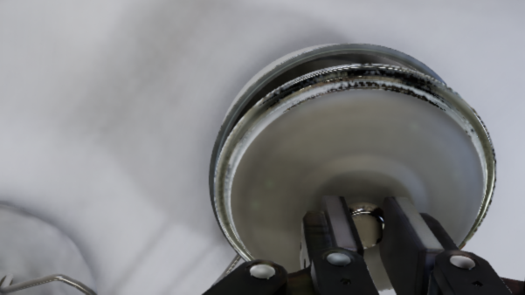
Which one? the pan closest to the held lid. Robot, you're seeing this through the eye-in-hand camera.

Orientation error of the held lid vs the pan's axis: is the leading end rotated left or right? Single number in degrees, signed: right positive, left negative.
7.3
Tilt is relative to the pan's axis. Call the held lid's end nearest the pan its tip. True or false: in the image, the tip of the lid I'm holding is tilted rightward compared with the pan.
True
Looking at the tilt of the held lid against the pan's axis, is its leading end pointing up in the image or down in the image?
up
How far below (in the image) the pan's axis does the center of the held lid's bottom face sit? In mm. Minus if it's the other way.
-0.1
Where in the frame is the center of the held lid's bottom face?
(352, 193)
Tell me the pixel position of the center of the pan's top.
(342, 177)
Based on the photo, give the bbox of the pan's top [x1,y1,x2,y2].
[209, 42, 470, 290]
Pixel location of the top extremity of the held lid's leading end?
(367, 62)
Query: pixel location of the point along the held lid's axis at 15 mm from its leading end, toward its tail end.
(359, 220)
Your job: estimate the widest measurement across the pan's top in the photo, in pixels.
270
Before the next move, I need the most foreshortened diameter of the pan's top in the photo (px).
238
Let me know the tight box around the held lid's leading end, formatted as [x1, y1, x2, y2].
[214, 63, 494, 294]
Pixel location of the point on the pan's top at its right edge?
(470, 171)
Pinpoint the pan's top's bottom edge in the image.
(335, 290)
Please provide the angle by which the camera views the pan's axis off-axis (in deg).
28.9
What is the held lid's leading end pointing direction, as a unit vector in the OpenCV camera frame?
[0.02, -0.49, 0.87]
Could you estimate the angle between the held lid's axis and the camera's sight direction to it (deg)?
36.3
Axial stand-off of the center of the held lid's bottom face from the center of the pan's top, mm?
14.1 mm
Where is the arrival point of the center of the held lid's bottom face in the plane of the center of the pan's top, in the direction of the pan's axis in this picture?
(341, 176)
